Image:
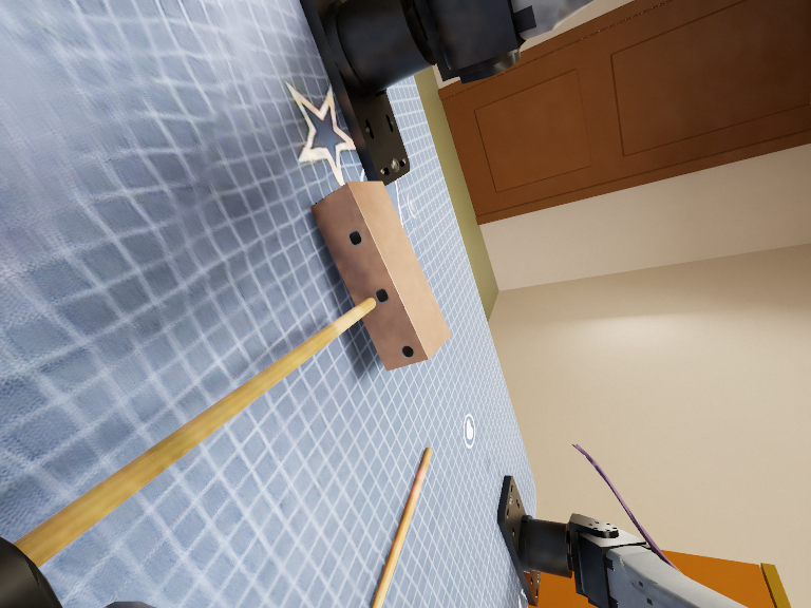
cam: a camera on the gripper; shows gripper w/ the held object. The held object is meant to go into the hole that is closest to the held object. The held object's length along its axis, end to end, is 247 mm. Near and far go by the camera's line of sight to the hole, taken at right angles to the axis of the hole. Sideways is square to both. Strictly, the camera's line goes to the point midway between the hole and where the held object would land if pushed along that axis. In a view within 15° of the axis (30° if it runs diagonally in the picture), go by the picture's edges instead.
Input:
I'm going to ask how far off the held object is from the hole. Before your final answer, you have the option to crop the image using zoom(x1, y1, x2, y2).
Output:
zoom(300, 240, 410, 350)
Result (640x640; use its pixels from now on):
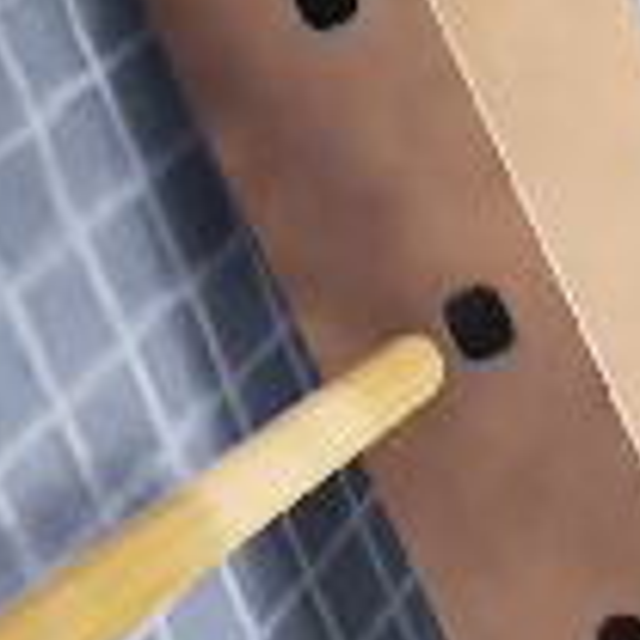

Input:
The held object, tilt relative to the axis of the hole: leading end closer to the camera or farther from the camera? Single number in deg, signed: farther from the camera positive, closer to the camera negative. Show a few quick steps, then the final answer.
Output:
Leading end at (418, 362)
50 mm back along its center line: (208, 514)
If it were straight, that would be at (122, 523)
The difference has a component of 72.9 px closer to the camera
At about 8.69 px/mm, that's 72.9 / 8.69 = 8.4 mm
Its tail end leans asin(8.4 / 50) = 10° that way, so its leading end points farther from the camera
So: 10

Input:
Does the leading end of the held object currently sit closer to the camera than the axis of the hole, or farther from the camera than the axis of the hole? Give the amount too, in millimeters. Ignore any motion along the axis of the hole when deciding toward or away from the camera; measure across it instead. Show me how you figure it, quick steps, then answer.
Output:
Leading end at (418, 362), hole at (478, 324)
Gap along the axis ≈ 10.6 mm
Pushed straight in, it lands at (467, 335)
Its miss has a component of 15.4 px farther from the camera
Scale that way ≈ 7.55 px/mm
Offset = 15.4 / 7.55 = 2.0 mm
So: Farther, 2.0 mm

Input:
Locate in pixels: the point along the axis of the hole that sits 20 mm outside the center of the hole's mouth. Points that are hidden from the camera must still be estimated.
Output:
(383, 376)

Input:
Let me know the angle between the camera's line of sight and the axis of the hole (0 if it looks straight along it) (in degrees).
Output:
34 degrees
